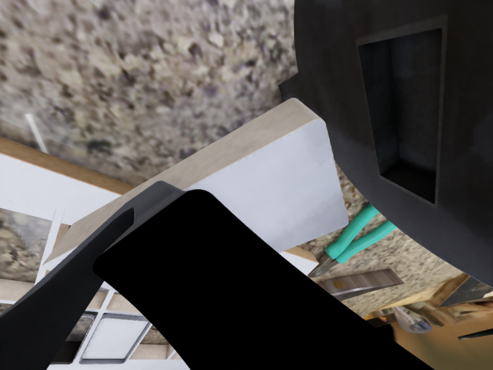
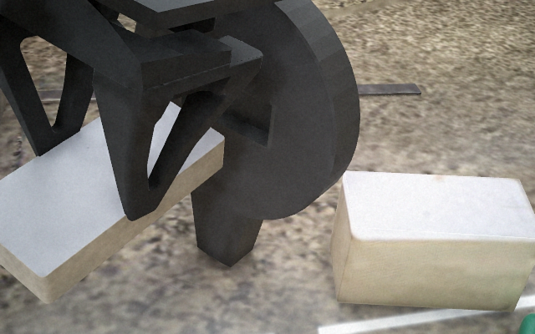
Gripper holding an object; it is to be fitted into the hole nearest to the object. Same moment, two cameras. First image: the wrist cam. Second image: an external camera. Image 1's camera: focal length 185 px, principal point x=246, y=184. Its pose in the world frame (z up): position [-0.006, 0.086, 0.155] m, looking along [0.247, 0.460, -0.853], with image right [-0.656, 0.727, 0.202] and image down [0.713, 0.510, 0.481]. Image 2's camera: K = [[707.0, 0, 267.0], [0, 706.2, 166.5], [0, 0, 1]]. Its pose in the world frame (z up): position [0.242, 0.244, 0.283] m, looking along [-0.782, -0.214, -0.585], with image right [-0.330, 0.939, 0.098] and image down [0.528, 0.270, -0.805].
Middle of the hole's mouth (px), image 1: x=398, y=130
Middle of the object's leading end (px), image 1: x=327, y=168
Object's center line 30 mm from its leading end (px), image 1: x=250, y=203
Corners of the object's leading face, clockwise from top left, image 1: x=297, y=94, x=324, y=115, x=350, y=224, x=328, y=194
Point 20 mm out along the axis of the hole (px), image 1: x=345, y=162
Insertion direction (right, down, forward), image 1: [0.84, -0.53, -0.10]
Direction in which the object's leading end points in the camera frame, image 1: [0.88, -0.43, -0.21]
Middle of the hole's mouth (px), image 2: x=224, y=104
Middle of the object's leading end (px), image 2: x=185, y=125
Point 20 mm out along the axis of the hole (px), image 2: x=197, y=120
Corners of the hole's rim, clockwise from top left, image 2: x=182, y=63, x=272, y=105, x=267, y=147, x=181, y=104
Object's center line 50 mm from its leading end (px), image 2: x=104, y=183
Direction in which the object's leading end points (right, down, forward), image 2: [0.62, -0.53, 0.58]
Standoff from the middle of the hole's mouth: 26.1 mm
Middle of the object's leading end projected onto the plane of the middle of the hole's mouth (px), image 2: x=221, y=104
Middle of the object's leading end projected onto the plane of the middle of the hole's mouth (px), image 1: x=396, y=126
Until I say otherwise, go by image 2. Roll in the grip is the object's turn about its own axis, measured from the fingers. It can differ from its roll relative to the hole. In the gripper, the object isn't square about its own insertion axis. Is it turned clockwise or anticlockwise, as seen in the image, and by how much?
clockwise, 5°
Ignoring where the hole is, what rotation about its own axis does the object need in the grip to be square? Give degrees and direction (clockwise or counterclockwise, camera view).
5° counterclockwise
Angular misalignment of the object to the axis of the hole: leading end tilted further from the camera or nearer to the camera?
Nearer
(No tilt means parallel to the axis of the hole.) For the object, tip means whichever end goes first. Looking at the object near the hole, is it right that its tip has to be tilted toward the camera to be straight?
No
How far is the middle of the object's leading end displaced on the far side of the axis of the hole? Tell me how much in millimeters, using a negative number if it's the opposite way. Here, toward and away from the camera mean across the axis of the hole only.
1.6
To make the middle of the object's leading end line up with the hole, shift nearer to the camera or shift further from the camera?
Nearer
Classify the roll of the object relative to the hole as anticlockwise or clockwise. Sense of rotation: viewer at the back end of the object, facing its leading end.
Clockwise
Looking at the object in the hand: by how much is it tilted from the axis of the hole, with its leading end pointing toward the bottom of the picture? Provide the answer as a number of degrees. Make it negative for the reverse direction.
-5
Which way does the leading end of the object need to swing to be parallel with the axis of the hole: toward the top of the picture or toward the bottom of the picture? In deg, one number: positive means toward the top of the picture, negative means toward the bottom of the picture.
-5
